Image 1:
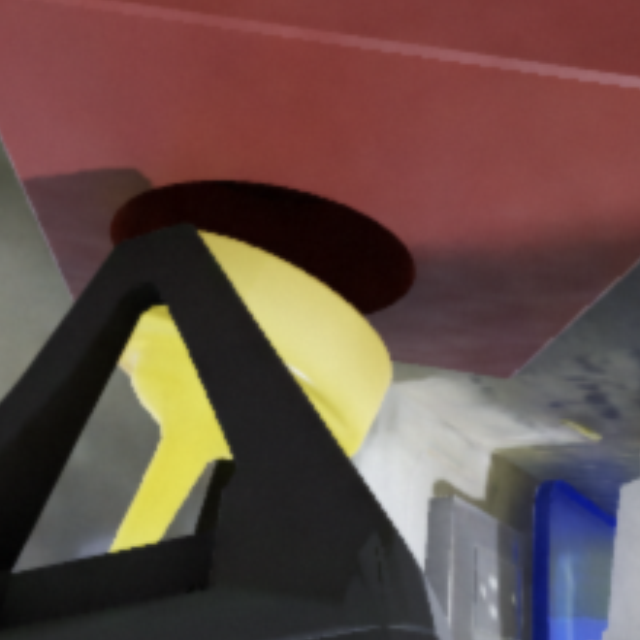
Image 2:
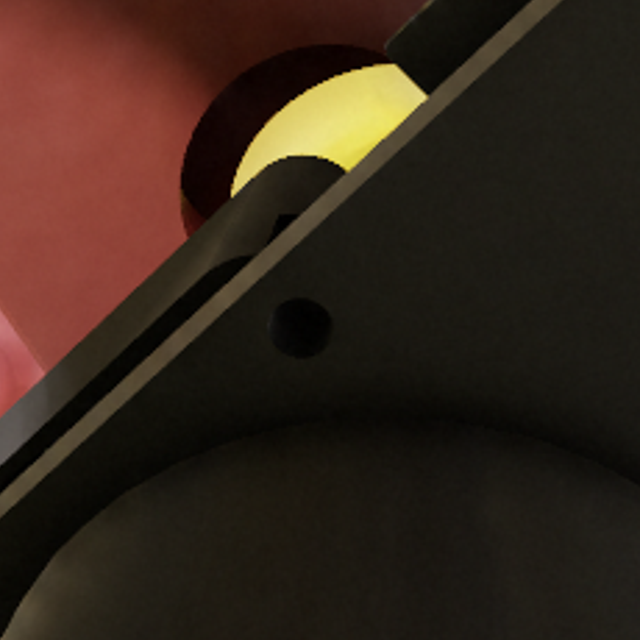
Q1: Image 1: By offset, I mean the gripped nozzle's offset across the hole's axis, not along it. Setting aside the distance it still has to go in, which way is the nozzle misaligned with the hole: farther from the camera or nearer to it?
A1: Farther
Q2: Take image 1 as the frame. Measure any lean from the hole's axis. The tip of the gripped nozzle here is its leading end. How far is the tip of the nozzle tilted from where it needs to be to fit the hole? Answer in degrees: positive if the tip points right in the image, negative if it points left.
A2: +18°
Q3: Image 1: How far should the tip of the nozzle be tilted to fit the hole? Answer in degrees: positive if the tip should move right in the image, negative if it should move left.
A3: -18°
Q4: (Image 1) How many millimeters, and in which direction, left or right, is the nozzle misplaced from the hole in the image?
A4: 1.2 mm, right
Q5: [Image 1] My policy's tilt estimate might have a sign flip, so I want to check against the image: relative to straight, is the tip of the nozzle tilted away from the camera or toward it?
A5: The tip is tilted away from the camera.
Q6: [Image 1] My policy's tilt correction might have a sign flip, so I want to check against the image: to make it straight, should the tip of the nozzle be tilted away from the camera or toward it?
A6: The tip should be tilted toward the camera.
